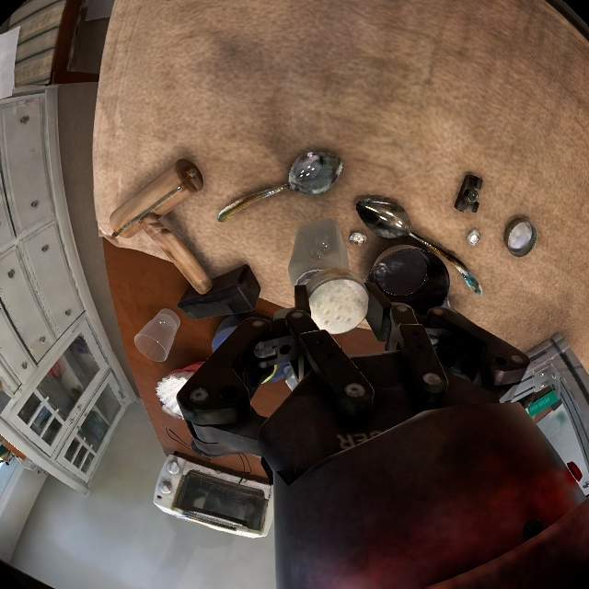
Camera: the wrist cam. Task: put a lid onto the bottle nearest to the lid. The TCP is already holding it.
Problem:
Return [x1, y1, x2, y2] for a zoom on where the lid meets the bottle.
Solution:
[260, 190, 420, 350]
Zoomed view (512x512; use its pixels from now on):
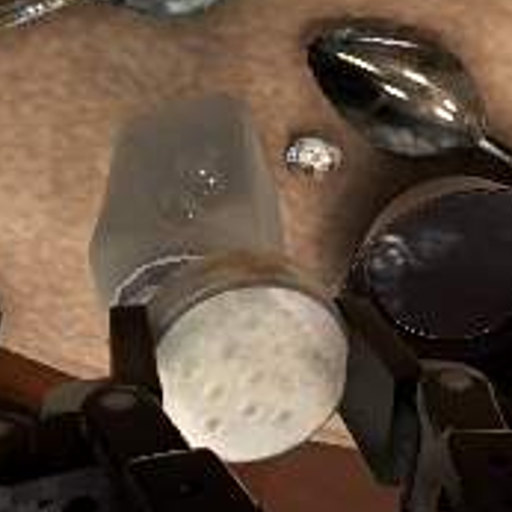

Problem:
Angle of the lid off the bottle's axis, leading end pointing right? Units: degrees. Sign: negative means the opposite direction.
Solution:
-10.3

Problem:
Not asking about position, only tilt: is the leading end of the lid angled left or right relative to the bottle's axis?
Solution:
left

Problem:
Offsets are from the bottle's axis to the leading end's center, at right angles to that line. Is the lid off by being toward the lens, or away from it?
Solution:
Toward the lens, 14 mm.

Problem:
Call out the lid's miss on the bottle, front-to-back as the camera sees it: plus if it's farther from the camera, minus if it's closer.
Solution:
-14 mm

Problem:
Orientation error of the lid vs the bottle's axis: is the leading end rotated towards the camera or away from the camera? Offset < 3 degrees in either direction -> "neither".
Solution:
away

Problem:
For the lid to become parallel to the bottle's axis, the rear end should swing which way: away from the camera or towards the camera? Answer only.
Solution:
away

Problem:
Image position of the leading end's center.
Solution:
x=235, y=336

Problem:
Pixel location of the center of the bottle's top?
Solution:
x=186, y=347

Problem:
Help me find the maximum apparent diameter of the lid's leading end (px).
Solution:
204 px

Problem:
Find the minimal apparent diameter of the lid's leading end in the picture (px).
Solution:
169 px

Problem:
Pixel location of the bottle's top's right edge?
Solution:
x=265, y=351

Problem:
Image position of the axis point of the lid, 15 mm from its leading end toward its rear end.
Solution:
x=250, y=377

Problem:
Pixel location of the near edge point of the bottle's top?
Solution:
x=188, y=279

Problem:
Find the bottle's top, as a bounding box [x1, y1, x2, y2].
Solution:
[108, 280, 264, 408]

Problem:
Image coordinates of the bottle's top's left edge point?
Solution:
x=107, y=344

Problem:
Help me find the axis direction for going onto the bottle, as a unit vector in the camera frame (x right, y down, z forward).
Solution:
[0.12, -0.57, 0.82]

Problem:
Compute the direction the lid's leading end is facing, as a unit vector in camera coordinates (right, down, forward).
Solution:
[-0.06, -0.50, 0.86]

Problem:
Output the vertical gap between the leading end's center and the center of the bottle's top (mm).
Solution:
15 mm

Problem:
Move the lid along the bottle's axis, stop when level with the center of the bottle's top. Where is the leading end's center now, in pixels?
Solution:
x=235, y=298
